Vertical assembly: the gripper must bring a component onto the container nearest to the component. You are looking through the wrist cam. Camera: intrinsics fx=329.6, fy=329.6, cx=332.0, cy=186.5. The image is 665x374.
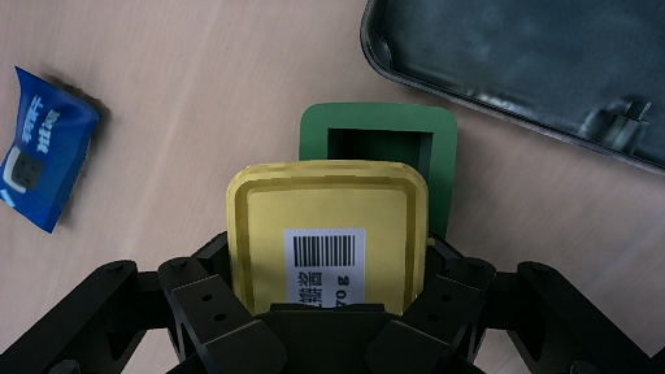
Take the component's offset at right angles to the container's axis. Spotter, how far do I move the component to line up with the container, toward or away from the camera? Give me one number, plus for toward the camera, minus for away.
+23.3 mm

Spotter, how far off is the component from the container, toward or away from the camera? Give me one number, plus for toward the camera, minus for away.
-23.3 mm

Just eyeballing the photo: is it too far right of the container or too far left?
It's too far left.

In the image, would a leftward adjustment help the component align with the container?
No

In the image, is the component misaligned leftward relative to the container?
Yes

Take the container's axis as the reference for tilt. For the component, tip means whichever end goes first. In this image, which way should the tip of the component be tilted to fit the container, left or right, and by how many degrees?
Right, 10 degrees

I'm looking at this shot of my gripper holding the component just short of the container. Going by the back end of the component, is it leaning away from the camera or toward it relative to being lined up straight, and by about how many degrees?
Toward the camera, 3°

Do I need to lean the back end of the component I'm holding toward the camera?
No.
